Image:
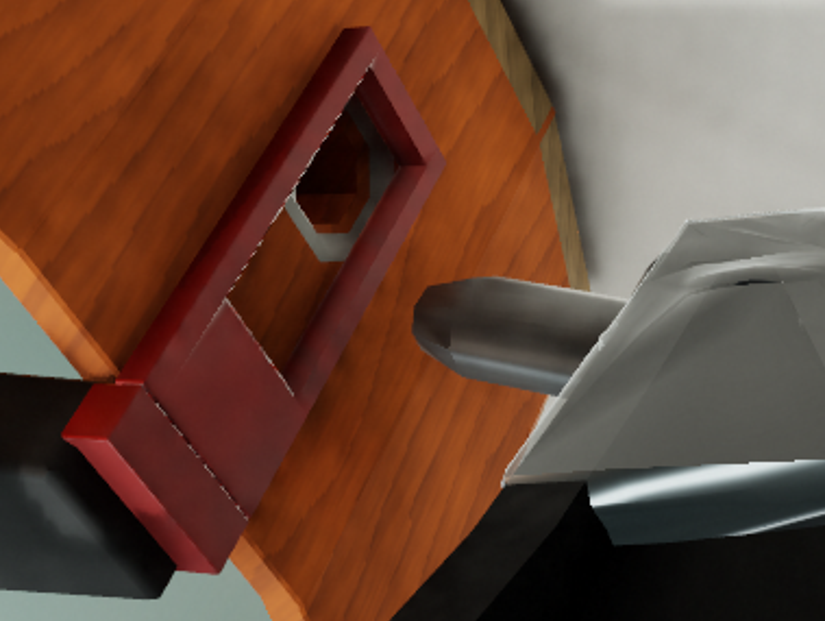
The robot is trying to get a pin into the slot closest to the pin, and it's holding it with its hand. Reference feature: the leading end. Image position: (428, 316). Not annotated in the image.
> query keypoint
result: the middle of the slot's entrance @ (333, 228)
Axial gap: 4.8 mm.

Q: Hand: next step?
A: Swing the pin's tail end 9 deg toward the top of the picture, pivoting on its leading end. Move the pin 7 mm toward the top of the picture and 6 mm toward the viewer. Then slide it straight in.

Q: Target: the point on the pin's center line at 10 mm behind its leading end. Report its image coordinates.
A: (532, 336)

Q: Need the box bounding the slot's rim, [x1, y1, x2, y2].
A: [232, 78, 419, 388]

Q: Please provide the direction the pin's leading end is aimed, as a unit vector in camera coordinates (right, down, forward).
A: [-0.87, -0.12, 0.48]

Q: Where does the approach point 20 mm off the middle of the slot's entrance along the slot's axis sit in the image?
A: (548, 223)

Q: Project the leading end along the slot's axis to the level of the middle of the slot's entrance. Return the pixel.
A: (381, 316)

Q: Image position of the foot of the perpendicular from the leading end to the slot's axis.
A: (381, 227)
